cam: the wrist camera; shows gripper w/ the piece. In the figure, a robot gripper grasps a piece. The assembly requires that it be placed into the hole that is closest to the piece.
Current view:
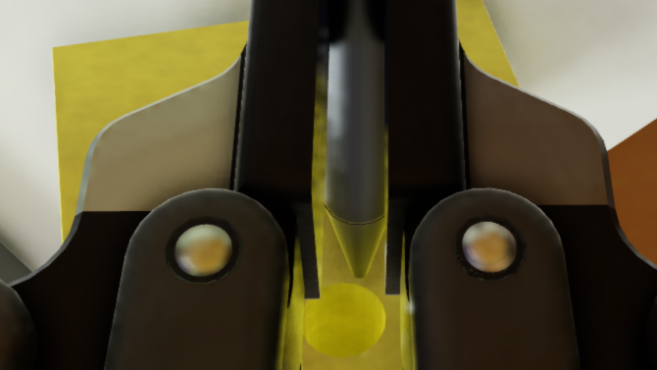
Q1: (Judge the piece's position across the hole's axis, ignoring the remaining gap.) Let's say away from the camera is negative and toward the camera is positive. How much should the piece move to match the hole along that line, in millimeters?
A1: +6 mm
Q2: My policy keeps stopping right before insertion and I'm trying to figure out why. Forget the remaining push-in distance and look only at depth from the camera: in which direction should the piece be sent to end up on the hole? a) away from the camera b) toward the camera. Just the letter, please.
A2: b
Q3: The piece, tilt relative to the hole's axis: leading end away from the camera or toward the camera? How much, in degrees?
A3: Away, 1°
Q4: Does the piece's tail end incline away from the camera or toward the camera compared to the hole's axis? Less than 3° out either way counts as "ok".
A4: ok
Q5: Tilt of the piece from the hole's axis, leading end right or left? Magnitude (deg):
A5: Right, 1°
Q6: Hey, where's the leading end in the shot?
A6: (359,271)
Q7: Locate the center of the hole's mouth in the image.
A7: (343,319)
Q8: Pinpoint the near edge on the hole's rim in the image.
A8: (342,357)
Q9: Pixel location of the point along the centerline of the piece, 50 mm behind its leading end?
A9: (358,35)
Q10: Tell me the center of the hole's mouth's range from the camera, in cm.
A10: 16.8 cm
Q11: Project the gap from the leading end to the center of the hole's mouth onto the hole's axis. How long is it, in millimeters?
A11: 3 mm
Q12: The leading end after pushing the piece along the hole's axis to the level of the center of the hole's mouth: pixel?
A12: (359,283)
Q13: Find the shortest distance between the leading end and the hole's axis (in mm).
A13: 7 mm
